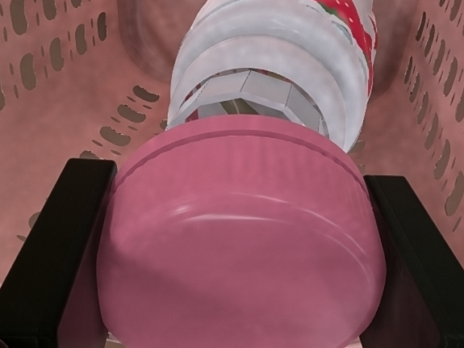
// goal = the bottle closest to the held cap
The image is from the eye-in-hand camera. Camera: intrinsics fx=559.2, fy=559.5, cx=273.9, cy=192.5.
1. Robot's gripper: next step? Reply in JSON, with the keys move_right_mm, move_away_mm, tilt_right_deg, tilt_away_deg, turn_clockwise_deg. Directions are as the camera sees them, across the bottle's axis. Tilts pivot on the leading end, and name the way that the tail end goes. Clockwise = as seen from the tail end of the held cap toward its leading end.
{"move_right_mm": -2.7, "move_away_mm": 7.0, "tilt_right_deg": -13, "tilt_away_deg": -9, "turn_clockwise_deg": 0}
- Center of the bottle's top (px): (240, 173)
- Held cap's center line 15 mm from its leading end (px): (242, 301)
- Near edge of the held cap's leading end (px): (281, 118)
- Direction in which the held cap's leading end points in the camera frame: [-0.06, -0.67, 0.74]
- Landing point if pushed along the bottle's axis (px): (263, 147)
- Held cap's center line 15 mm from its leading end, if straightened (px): (221, 284)
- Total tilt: 16 degrees
